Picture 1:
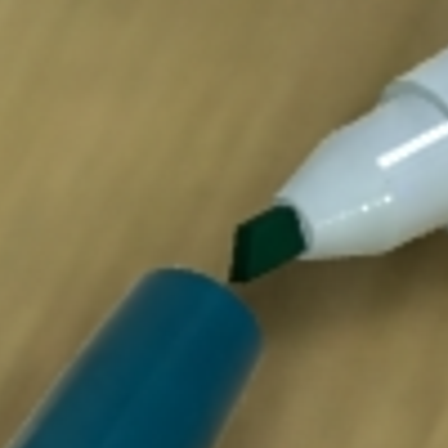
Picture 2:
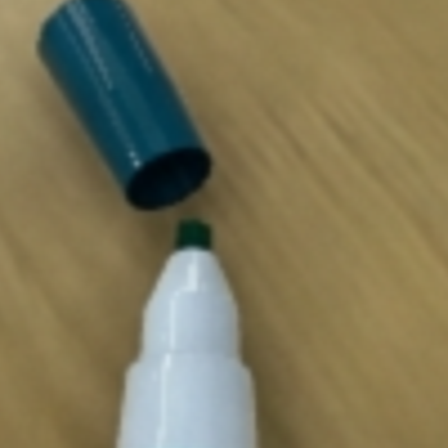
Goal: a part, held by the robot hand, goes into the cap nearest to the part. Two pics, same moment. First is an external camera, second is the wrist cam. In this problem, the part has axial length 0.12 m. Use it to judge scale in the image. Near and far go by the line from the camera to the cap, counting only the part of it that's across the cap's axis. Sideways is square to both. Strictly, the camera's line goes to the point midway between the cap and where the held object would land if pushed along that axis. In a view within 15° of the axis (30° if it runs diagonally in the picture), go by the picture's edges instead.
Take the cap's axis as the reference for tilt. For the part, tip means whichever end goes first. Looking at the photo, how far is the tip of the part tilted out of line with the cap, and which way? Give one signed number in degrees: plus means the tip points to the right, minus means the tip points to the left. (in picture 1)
-25°
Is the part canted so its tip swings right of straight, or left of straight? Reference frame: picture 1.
Left
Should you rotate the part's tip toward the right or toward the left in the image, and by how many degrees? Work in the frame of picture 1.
Toward the right, 25°
